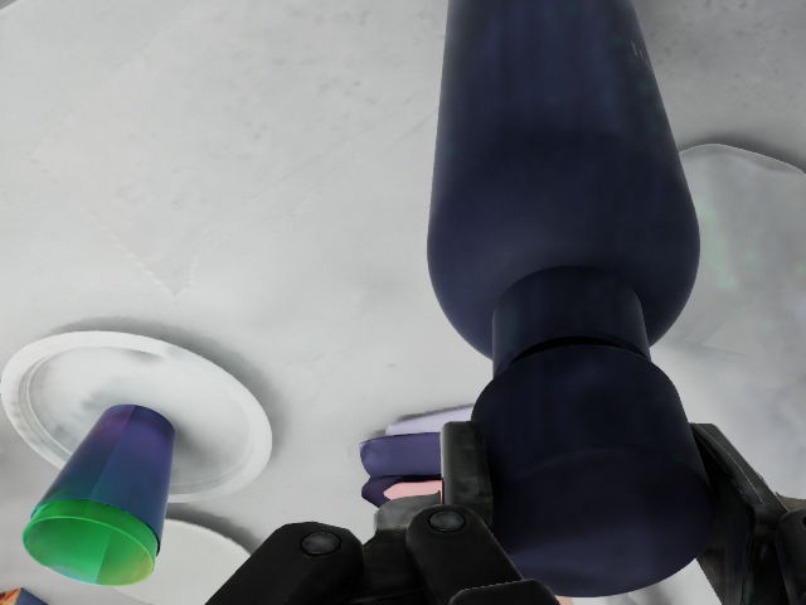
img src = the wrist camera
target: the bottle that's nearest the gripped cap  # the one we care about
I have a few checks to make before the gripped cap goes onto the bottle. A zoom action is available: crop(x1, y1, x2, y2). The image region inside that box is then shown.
crop(376, 160, 806, 590)
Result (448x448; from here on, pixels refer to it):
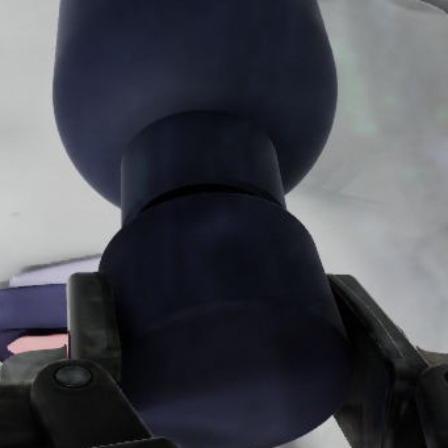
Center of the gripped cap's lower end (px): (205, 271)
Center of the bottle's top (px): (204, 235)
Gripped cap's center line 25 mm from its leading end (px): (226, 376)
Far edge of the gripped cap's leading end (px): (212, 341)
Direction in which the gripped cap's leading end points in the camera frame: [0.02, -0.62, 0.79]
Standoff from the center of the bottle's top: 19.1 mm
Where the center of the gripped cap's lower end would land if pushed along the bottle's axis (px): (198, 200)
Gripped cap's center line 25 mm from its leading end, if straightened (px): (216, 383)
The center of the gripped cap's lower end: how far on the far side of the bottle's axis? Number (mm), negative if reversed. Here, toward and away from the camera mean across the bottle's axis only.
-11.2
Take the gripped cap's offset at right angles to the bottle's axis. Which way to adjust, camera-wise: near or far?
Far.
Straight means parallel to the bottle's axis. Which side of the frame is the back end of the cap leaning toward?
Right
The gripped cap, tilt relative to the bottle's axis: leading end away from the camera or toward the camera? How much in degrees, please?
Away, 4.3°
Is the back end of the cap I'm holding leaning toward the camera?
Yes.
